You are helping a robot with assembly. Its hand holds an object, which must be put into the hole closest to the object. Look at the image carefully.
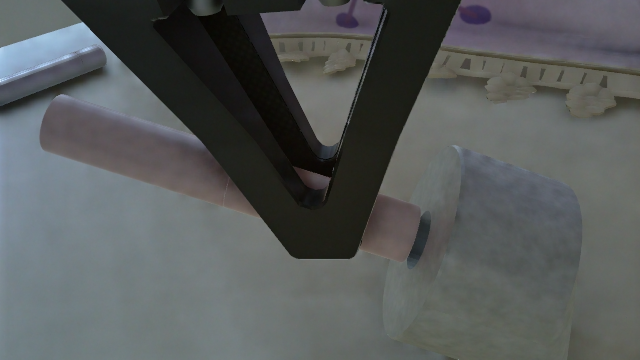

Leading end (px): (412, 234)
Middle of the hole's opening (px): (418, 239)
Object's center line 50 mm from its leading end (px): (196, 167)
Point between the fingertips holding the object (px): (331, 229)
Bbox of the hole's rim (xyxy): [406, 210, 430, 269]
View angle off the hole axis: 75°
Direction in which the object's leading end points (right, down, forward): [0.95, 0.30, 0.01]
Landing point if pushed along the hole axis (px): (422, 238)
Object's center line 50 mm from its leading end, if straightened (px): (195, 163)

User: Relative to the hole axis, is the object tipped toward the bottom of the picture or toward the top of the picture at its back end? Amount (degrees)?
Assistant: Down, 1°

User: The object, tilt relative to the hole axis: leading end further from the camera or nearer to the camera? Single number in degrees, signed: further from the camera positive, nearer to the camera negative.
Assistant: -5
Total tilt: 5°
